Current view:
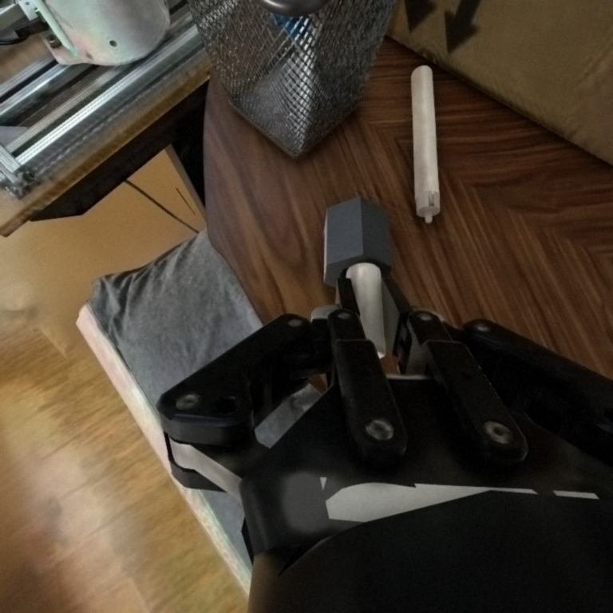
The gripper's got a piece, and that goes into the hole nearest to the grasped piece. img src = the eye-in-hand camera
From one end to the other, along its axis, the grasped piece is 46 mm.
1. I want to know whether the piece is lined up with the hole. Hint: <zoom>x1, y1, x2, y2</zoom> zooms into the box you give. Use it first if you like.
<zoom>320, 220, 450, 350</zoom>
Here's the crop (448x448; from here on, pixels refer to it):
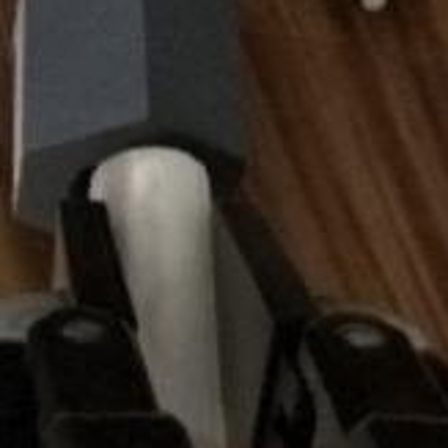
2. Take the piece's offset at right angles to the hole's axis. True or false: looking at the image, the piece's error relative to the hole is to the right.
True
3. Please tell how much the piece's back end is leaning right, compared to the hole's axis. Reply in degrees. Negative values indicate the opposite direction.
0
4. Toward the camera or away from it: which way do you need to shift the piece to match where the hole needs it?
Away
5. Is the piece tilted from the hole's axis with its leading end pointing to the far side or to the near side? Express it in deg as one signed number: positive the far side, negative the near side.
-4
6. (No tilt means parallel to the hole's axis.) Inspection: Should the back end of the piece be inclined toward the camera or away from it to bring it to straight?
The back end should be inclined 4° toward the camera.
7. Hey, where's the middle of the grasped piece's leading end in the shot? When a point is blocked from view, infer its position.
(146, 173)
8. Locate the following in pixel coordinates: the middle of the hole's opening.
(126, 192)
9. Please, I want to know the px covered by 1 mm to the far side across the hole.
3.4
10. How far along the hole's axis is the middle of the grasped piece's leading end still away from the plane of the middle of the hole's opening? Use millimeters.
2.2 mm
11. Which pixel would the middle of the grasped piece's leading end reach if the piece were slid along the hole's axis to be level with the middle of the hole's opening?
(145, 161)
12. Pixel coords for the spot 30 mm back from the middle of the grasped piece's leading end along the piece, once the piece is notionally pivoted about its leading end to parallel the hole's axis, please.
(154, 354)
